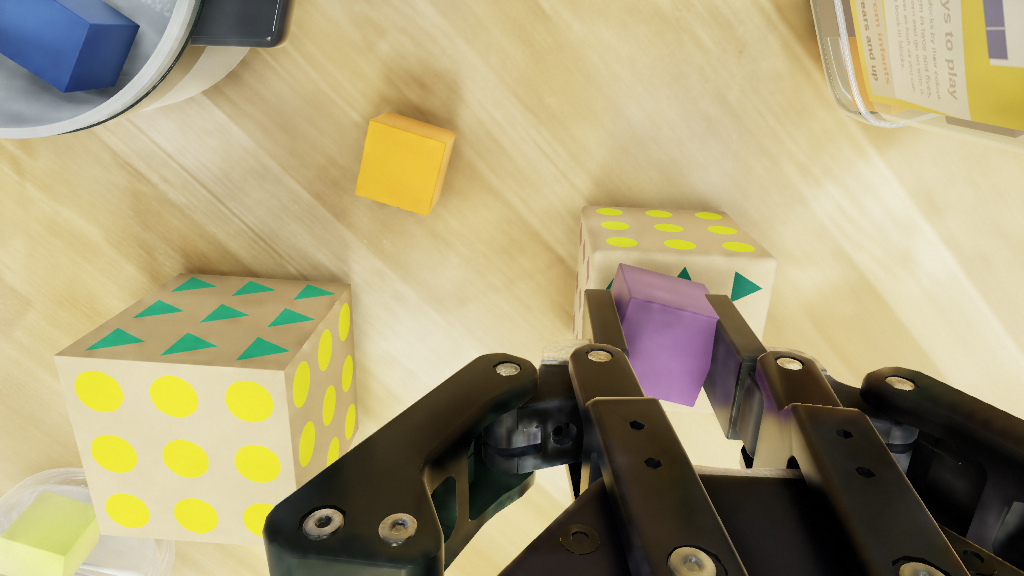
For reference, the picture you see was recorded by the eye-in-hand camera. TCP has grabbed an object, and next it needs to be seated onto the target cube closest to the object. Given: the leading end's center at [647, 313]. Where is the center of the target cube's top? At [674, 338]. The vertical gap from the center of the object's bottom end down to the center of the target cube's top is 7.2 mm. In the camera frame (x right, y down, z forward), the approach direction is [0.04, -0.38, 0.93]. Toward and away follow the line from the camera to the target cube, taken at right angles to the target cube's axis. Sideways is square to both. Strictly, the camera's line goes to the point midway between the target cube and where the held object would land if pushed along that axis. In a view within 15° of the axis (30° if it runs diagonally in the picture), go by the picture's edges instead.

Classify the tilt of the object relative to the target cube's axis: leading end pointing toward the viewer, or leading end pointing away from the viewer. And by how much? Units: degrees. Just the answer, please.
away, 1 degree
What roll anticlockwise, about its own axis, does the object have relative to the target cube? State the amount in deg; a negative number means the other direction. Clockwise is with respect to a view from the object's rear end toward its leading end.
-12
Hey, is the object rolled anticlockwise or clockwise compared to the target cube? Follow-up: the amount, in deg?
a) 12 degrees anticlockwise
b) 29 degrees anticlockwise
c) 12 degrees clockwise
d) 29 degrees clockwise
c
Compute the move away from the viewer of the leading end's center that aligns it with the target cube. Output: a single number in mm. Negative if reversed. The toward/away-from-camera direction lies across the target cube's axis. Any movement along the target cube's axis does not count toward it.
14.9
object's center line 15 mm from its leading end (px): [656, 336]
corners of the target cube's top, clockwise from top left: [593, 251], [780, 259], [747, 416], [580, 408]
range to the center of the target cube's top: 19.3 cm
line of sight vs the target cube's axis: 29 degrees
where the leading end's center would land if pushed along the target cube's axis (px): [643, 303]
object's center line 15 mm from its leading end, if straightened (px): [656, 336]
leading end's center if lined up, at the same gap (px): [679, 349]
